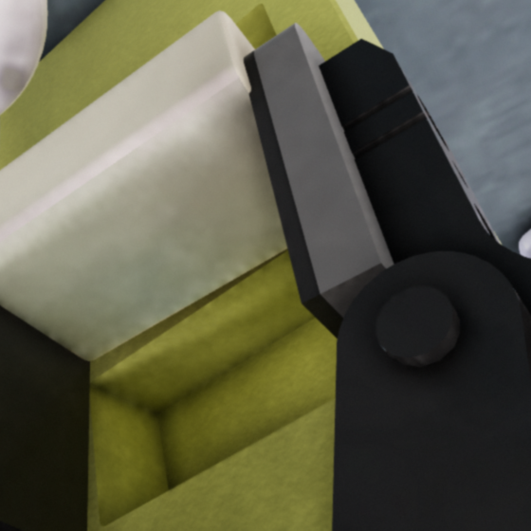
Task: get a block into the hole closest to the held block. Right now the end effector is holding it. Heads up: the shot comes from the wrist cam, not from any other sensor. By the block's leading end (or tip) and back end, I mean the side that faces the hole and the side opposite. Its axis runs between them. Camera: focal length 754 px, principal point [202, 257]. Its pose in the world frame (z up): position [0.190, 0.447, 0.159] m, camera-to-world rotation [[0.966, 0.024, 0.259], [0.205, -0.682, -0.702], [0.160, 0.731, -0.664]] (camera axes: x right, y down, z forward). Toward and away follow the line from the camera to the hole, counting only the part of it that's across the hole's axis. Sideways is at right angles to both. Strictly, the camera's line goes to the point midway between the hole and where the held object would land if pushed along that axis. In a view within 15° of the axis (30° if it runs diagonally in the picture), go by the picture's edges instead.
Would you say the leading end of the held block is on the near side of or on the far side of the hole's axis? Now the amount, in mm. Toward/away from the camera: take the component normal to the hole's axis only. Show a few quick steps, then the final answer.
Leading end at [208, 255], hole at [224, 370]
Gap along the axis ≈ 3.3 mm
Pushed straight in, it lands at [223, 266]
Its miss has a component of 55.7 px to the far side
Scale that way ≈ 5.22 px/mm
Offset = 55.7 / 5.22 = 10.7 mm
=> Far side, 10.7 mm
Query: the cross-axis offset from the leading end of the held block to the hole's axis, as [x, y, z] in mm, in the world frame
[-2.2, -2.8, 15.3]
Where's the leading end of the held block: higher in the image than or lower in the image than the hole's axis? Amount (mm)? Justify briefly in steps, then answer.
Leading end at [208, 255], hole at [224, 370]
Gap along the axis ≈ 3.3 mm
Pushed straight in, it lands at [223, 266]
Its miss has a component of 87.8 px toward the top of the picture
Scale that way ≈ 7.6 px/mm
Offset = 87.8 / 7.6 = 11.6 mm
=> Higher, 11.6 mm
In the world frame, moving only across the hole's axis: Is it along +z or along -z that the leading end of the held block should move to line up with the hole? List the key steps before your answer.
Move toward the bottom of the picture ≈ 11.6 mm, along [-0.51, -0.65, 0.56]
Move to the far side ≈ -10.7 mm, along [-0.35, -0.44, -0.83]
z: 11.6 × 0.56 + -10.7 × -0.83 = 15.4 mm
=> +z
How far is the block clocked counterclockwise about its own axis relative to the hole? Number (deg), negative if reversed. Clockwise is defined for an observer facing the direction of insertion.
-1
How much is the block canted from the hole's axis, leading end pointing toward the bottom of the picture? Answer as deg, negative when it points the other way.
6
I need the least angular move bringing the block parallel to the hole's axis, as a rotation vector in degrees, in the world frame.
[2, 3, 5]
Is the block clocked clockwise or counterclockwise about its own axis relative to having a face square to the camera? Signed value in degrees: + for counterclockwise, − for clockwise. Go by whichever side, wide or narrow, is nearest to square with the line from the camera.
-26
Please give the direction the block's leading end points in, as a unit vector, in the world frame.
[0.73, -0.68, 0.06]
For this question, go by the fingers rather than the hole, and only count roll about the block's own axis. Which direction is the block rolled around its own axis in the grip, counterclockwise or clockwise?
Counterclockwise
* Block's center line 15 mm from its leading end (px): [138, 191]
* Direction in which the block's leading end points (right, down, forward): [0.58, 0.53, 0.62]
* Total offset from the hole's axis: 15.7 mm
